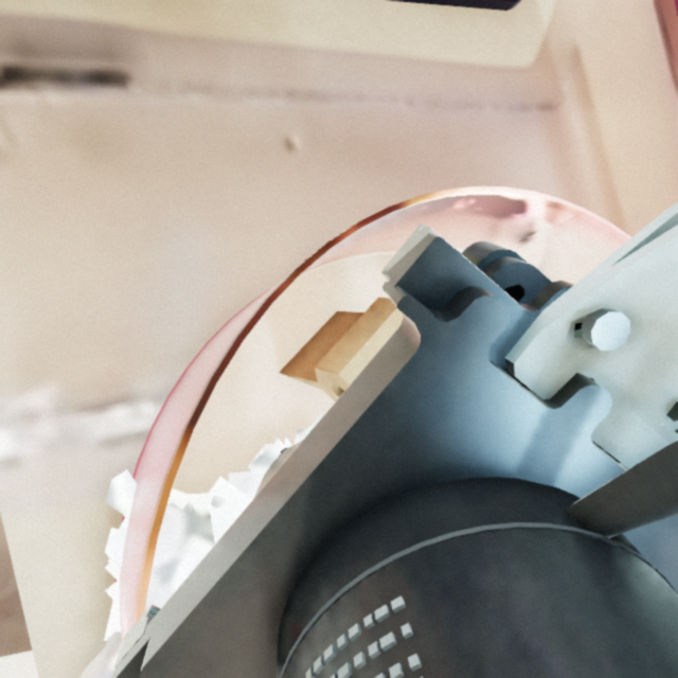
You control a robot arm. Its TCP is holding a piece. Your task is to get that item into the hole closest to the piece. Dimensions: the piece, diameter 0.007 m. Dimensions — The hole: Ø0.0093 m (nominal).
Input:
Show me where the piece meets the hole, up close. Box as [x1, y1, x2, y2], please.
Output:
[280, 340, 390, 450]
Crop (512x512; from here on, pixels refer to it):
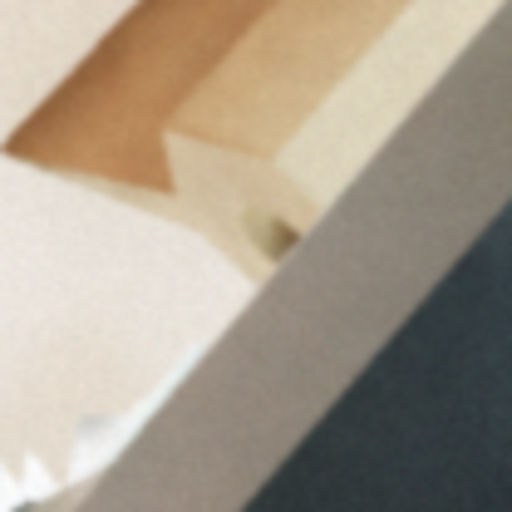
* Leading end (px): [203, 347]
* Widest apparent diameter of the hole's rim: 116 px
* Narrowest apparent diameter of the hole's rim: 39 px
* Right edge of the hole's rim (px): [328, 286]
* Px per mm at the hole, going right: 12.4
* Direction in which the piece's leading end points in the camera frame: [0.47, -0.77, 0.43]
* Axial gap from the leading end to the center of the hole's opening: 0.0102 m
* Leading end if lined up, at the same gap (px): [204, 340]

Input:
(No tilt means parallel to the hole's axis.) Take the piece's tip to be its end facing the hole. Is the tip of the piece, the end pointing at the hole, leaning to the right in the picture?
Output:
No

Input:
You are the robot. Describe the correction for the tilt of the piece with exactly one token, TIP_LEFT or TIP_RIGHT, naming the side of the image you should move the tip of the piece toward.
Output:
TIP_RIGHT

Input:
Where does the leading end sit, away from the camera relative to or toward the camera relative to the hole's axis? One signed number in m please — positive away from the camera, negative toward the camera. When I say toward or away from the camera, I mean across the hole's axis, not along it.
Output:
0.0017
